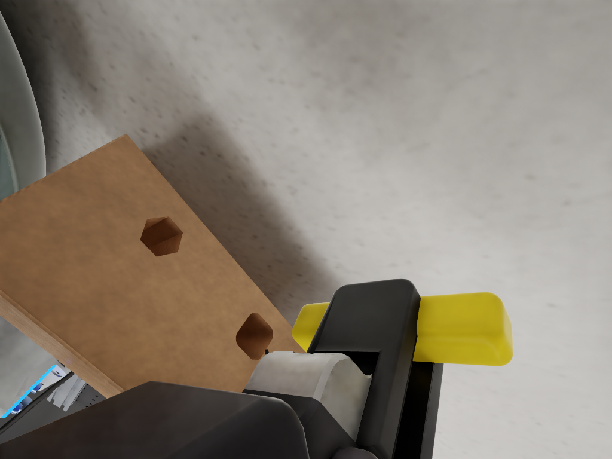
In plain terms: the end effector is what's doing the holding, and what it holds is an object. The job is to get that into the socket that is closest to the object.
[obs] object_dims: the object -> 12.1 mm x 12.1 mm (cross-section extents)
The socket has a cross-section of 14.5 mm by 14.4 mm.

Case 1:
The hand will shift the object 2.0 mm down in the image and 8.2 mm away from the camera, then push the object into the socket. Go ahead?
No. Tilt the object's rear end 5° toward the camera, pivoting on its leading end. Roll it 5° clockwise, as seen from its rear end. Then make that move, and push it straight in.
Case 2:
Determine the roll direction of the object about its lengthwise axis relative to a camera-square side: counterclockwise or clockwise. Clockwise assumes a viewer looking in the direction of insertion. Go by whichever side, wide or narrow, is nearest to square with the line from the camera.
Clockwise
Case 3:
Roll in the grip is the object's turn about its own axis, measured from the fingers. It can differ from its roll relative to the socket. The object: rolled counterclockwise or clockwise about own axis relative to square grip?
Counterclockwise
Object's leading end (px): (304, 329)
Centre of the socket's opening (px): (255, 336)
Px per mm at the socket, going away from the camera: 2.1
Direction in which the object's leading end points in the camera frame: [-0.77, 0.19, 0.62]
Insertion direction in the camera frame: [-0.71, 0.21, 0.67]
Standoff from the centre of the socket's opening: 34.5 mm
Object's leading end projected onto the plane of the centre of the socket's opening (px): (237, 330)
